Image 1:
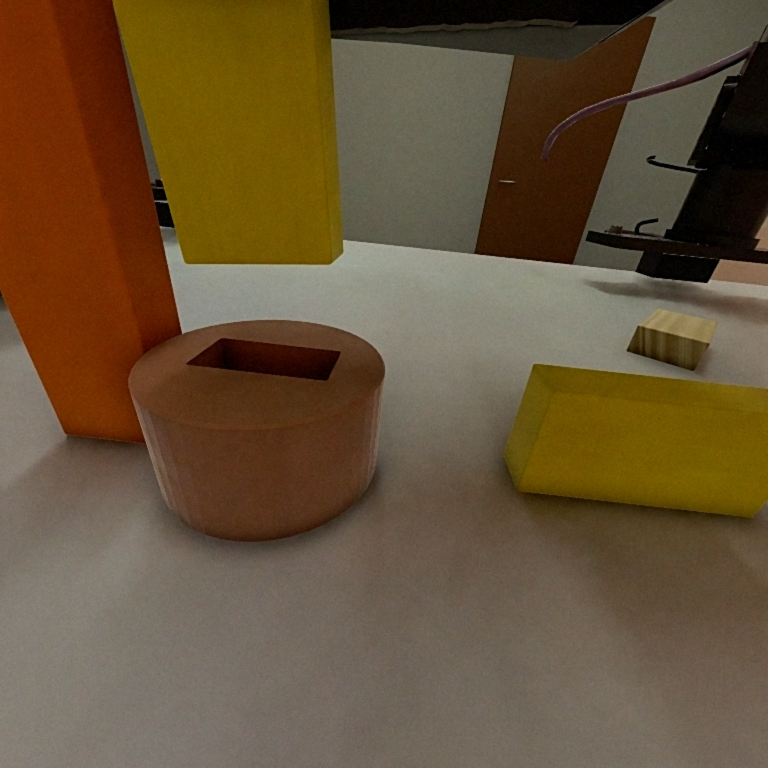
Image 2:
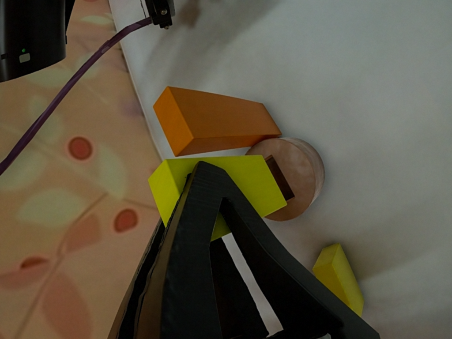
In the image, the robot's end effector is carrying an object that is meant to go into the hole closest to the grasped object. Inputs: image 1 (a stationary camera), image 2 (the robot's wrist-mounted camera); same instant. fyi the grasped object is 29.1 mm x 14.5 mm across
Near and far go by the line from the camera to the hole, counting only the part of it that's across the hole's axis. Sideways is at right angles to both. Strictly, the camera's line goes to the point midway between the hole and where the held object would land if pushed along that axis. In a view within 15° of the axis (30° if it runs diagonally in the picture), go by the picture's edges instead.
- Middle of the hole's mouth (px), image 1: (269, 357)
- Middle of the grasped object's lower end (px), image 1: (270, 259)
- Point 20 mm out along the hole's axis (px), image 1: (262, 265)
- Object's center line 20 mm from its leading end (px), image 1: (251, 143)
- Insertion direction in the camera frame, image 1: [-0.09, 0.87, 0.48]
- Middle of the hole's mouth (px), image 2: (273, 181)
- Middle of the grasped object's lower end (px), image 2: (264, 185)
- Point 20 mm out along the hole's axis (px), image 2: (258, 189)
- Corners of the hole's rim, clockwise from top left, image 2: (253, 166), (271, 154), (295, 197), (275, 207)
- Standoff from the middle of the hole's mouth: 20.6 mm
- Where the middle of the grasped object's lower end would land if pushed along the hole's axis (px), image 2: (279, 177)
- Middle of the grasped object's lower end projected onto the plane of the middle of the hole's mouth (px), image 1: (276, 349)
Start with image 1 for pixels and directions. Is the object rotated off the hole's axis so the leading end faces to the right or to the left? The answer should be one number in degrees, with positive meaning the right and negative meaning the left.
5.1
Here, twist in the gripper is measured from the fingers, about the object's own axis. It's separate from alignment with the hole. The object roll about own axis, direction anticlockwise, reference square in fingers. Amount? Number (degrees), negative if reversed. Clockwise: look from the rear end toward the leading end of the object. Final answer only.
-5.7
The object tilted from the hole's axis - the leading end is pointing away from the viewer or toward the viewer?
Toward
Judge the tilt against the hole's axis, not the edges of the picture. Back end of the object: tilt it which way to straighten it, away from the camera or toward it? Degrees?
Toward the camera, 1.8°
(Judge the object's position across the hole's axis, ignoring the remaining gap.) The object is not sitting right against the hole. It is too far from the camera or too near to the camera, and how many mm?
Too far from the camera, by 4.4 mm.
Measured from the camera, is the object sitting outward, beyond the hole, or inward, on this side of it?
Outward
